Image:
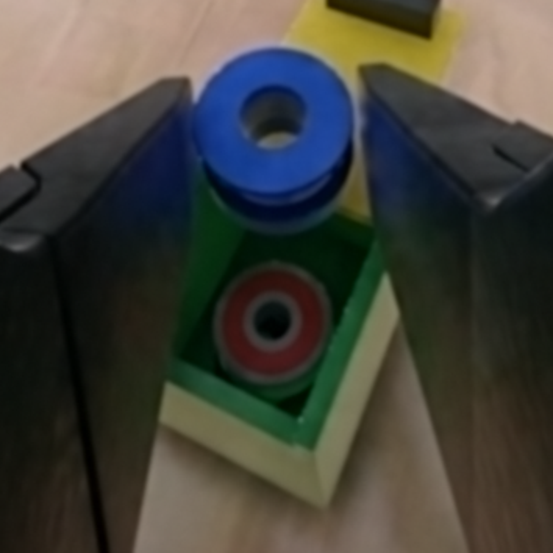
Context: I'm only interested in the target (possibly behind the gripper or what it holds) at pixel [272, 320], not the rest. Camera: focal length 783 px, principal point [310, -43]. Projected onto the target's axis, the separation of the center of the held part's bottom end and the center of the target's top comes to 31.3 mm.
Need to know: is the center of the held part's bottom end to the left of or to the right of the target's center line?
Right

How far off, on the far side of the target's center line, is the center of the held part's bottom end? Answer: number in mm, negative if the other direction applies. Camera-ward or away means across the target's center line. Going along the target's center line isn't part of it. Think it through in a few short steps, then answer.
Leading end at [280, 162], target at [272, 320]
Gap along the axis ≈ 31.3 mm
Pushed straight on, it lands at [296, 259]
Its miss has a component of 53.2 px further from the camera
Scale that way ≈ 6.23 px/mm
Offset = 53.2 / 6.23 = 8.5 mm
Final answer: 8.5

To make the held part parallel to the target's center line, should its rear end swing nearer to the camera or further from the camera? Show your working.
If it were straight, the held part would be seen about 30° from end-on
It's seen about 24° from end-on
Its rear end leans 30 - 24 = 6° nearer to the camera, so its leading end points further from the camera
Final answer: Further

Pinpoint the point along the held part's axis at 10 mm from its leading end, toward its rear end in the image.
[275, 129]

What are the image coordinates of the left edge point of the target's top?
[211, 335]

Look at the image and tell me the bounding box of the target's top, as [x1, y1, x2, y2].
[211, 260, 333, 386]

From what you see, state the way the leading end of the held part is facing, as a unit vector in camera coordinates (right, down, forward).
[0.04, 0.62, 0.79]

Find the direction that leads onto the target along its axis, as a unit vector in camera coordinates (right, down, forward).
[0.05, 0.70, 0.71]

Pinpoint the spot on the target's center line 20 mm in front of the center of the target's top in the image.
[259, 266]

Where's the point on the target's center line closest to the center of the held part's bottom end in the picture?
[250, 229]

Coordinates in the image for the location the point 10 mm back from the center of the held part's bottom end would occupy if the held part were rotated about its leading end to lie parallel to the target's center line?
[274, 121]

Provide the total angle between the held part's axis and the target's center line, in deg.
7 degrees
